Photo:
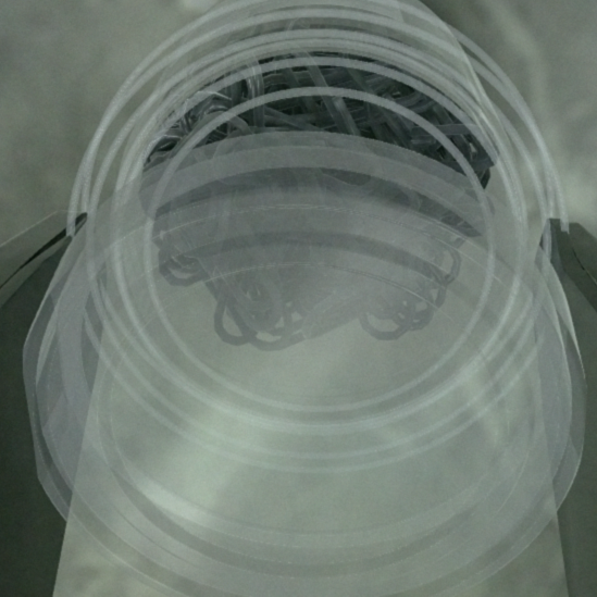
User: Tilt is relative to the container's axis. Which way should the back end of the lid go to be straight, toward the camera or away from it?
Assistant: Toward the camera, by 9.7°.

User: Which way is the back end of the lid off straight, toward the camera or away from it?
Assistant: Away from the camera, by 9.7°.

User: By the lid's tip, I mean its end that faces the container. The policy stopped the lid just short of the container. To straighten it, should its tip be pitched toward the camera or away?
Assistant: Its tip should be pitched away from the camera.

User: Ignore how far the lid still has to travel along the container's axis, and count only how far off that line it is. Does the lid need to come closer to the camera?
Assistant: Yes.

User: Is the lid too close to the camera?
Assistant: No.

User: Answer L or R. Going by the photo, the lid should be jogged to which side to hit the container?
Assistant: R

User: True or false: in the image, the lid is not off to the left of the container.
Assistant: False

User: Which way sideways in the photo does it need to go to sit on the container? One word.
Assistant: right

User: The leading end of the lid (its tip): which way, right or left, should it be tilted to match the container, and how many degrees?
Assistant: Left, 2.9°

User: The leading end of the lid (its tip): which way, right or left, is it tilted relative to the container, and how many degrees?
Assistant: Right, 2.9°

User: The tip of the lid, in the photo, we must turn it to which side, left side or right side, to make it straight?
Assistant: left
